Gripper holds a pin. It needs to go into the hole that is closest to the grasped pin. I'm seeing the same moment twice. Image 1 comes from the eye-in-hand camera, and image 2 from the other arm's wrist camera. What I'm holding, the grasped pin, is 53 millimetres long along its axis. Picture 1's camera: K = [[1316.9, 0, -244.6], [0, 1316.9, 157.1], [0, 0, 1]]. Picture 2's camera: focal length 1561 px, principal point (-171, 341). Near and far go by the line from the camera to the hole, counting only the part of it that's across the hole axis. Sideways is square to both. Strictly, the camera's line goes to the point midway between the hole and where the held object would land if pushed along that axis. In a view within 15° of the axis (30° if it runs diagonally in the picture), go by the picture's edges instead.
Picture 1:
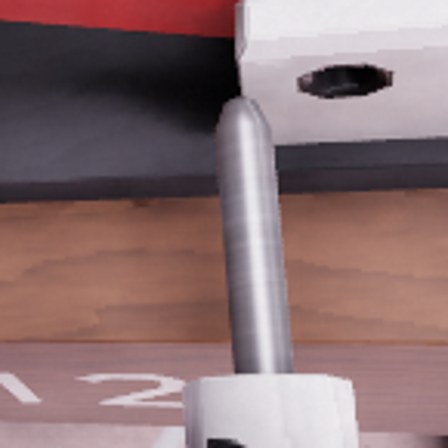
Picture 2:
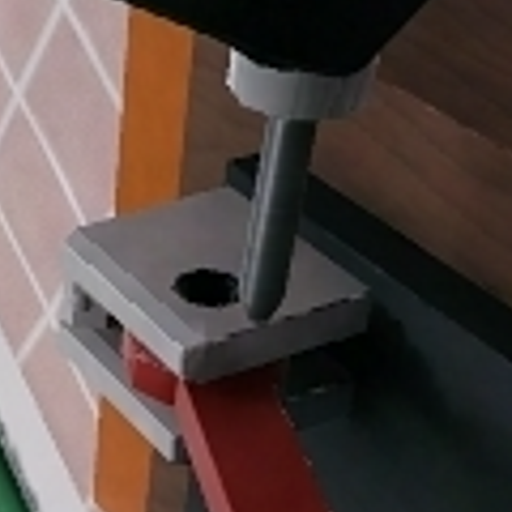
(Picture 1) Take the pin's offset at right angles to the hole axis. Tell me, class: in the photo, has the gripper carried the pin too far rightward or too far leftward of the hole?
It has carried it too far leftward.
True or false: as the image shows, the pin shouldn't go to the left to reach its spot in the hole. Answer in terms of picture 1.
True
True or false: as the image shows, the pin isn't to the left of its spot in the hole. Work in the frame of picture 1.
False
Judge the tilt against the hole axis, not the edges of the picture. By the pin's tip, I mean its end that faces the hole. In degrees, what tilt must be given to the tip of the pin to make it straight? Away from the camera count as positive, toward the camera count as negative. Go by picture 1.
+5°
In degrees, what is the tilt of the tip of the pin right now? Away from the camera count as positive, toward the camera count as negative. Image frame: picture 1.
-5°
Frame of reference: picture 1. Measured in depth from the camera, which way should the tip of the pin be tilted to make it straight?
Away from the camera
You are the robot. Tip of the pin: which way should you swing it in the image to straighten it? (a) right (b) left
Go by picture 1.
a
